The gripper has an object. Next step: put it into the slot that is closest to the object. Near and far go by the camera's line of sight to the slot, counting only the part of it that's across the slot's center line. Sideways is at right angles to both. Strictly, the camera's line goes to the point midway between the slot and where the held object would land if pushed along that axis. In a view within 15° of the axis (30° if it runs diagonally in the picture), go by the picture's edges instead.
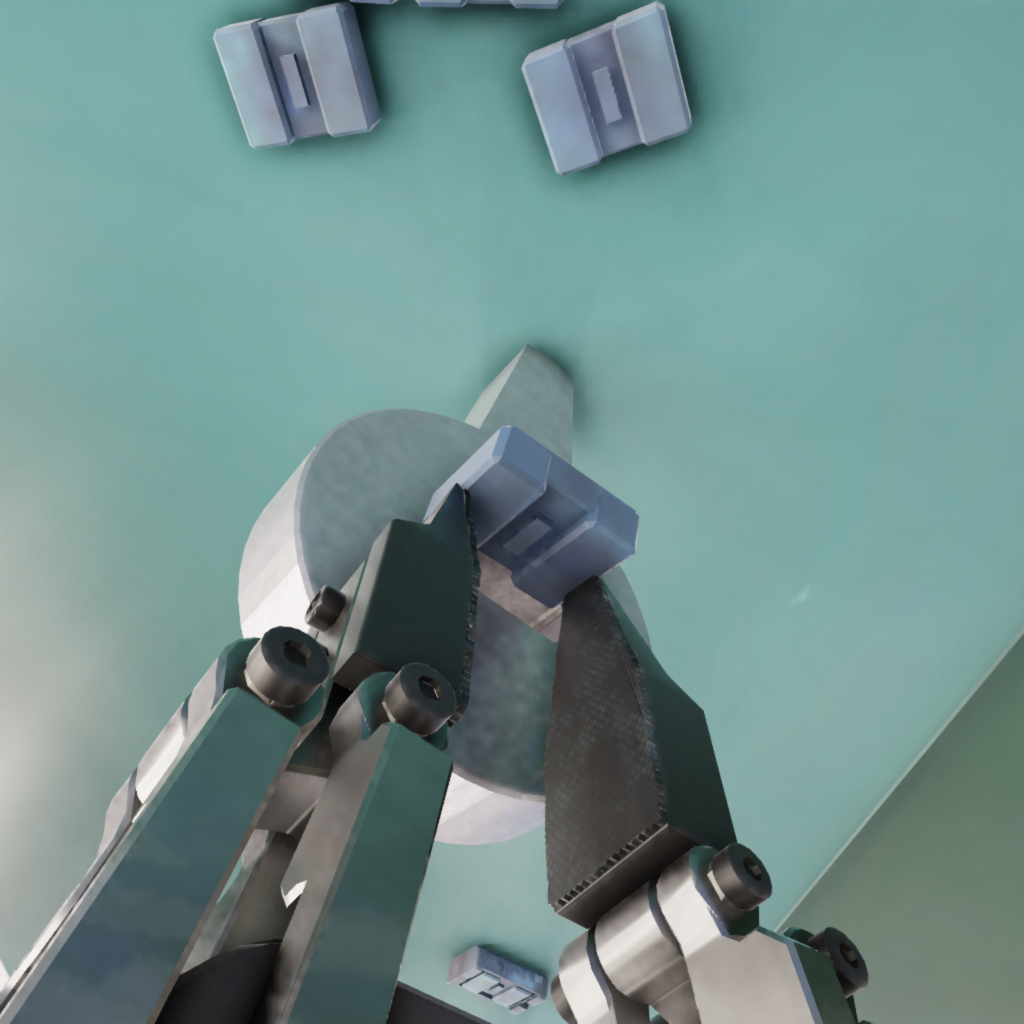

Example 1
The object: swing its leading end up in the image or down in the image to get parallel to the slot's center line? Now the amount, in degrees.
down, 1.5°
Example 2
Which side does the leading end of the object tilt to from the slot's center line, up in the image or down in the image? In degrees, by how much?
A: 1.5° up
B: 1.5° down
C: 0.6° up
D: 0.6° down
A
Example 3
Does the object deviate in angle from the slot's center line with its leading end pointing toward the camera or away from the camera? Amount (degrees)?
away, 7.9°
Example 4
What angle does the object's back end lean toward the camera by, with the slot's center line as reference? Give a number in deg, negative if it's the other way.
7.9
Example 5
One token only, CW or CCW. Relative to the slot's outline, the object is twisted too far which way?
CCW
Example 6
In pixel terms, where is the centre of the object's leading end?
(492,552)
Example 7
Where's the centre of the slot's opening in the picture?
(498,581)
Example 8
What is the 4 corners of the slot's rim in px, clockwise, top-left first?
(439,517), (564,605), (558,645), (425,554)
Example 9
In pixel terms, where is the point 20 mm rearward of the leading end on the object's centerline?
(559,498)
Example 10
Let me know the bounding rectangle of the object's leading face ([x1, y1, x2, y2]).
[417, 490, 560, 613]
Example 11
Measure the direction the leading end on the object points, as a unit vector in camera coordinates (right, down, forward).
[-0.57, 0.48, 0.67]
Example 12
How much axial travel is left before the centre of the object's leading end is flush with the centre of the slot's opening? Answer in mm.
3 mm
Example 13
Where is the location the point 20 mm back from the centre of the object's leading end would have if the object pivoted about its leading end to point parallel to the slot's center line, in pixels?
(564,489)
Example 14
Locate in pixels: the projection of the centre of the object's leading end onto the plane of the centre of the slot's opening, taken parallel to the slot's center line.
(482,561)
